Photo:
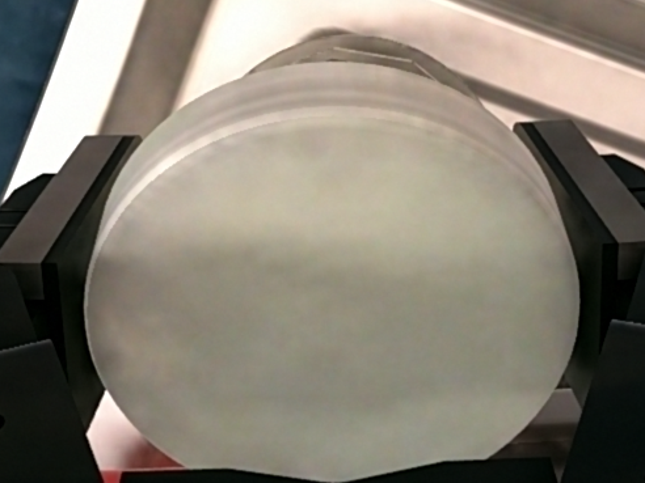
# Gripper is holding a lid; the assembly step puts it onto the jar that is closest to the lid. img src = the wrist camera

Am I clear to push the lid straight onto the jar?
No. Tilt the lid's back end 4 degrees left and 26 degrees up in the image, pivoting on its leading end. Then push it straight on.
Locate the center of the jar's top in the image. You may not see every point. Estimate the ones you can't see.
x=346, y=208
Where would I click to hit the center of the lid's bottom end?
x=331, y=262
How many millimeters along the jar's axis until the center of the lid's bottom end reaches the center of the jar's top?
Can't tell exactly when looking along the axis: roughly 23 to 41 mm. A look from the side would help.
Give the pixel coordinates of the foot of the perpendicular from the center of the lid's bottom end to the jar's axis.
x=330, y=262
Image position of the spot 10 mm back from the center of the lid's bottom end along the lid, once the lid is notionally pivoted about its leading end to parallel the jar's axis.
x=325, y=282
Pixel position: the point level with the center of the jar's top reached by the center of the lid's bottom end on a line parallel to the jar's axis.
x=347, y=208
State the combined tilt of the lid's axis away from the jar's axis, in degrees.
27
